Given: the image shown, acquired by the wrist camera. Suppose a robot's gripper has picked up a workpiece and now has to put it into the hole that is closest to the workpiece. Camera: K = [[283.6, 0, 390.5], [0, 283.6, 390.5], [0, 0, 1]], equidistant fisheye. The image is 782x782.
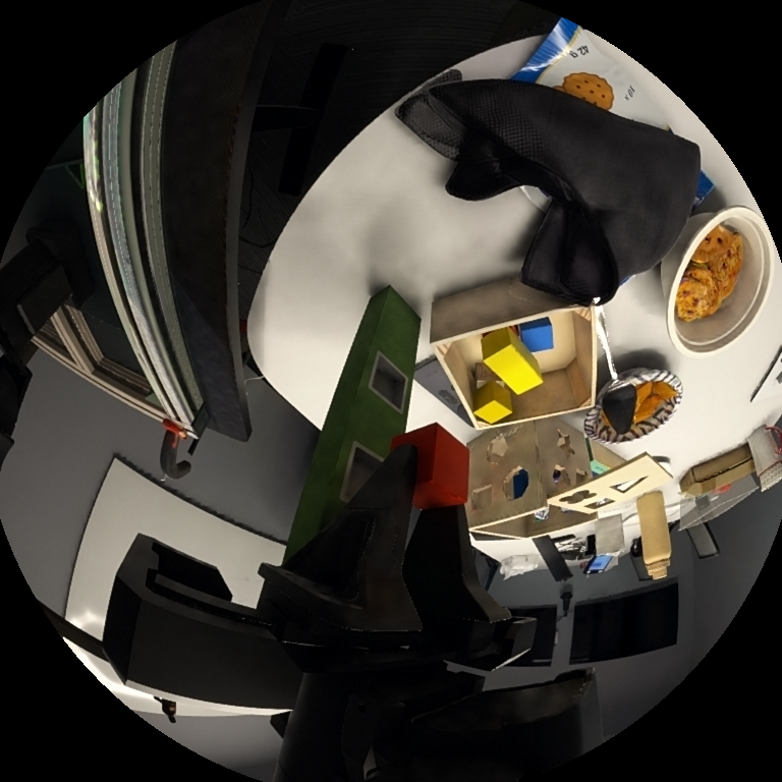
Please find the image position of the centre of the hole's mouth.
(369, 480)
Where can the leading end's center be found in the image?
(406, 474)
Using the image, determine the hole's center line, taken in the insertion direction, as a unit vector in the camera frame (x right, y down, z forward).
[-0.75, 0.32, 0.58]
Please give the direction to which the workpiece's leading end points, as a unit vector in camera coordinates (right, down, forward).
[-0.71, 0.35, 0.61]
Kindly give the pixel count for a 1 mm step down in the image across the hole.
1.8
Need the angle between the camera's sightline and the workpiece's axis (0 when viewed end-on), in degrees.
50°
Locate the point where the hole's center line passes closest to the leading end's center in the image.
(408, 473)
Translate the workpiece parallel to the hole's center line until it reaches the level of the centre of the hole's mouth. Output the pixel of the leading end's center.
(367, 481)
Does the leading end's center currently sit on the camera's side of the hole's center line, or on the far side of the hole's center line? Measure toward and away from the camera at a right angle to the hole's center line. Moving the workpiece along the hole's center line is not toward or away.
Camera's side
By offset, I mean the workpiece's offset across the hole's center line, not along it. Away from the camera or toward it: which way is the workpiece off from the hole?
toward
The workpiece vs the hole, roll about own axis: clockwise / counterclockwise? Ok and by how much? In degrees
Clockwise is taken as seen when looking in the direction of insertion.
Clockwise, 2°
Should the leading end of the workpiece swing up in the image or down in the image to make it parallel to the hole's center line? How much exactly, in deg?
Up, 2°
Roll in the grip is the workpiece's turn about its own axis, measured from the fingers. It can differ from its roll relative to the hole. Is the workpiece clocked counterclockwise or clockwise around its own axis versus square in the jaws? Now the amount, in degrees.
Clockwise, 1°
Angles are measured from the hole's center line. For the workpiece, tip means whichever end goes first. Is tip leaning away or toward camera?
away
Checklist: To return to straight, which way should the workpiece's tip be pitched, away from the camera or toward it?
The tip should be pitched 2° toward the camera.
